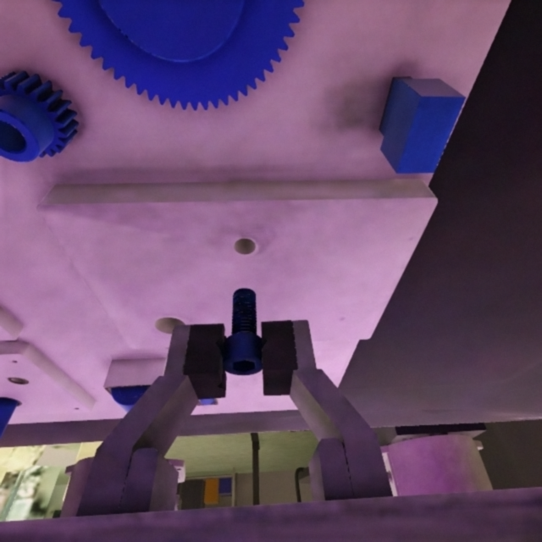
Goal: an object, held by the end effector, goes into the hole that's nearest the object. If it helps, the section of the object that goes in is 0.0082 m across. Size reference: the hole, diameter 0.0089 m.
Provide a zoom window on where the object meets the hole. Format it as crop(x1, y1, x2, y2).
crop(160, 180, 340, 360)
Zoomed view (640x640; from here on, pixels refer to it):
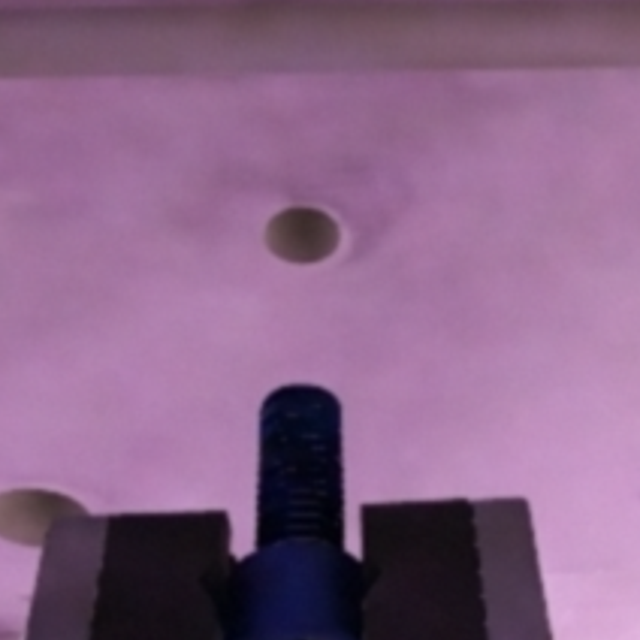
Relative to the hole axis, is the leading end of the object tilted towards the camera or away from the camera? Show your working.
Leading end at (300, 406)
20 mm back along its center line: (297, 580)
If it were straight, that would be at (299, 584)
The difference has a component of 3.8 px towards the camera
At about 5.72 px/mm, that's 3.8 / 5.72 = 0.7 mm
Its back end leans asin(0.7 / 20) = 2° that way, so its leading end points away from the camera
Answer: Away
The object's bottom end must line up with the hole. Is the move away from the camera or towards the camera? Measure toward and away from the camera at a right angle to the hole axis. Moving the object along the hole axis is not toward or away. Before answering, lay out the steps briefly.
Leading end at (300, 406), hole at (302, 236)
Gap along the axis ≈ 27.1 mm
Pushed straight in, it lands at (302, 226)
Its miss has a component of 10.5 px towards the camera
Scale that way ≈ 6.26 px/mm
Offset = 10.5 / 6.26 = 1.7 mm
Answer: Away
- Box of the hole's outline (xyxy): [264, 208, 339, 263]
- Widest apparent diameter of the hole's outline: 76 px
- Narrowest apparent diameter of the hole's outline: 55 px
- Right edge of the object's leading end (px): (341, 407)
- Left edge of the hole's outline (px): (263, 236)
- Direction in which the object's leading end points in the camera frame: [-0.05, -0.71, 0.70]
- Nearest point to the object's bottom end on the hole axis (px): (300, 417)
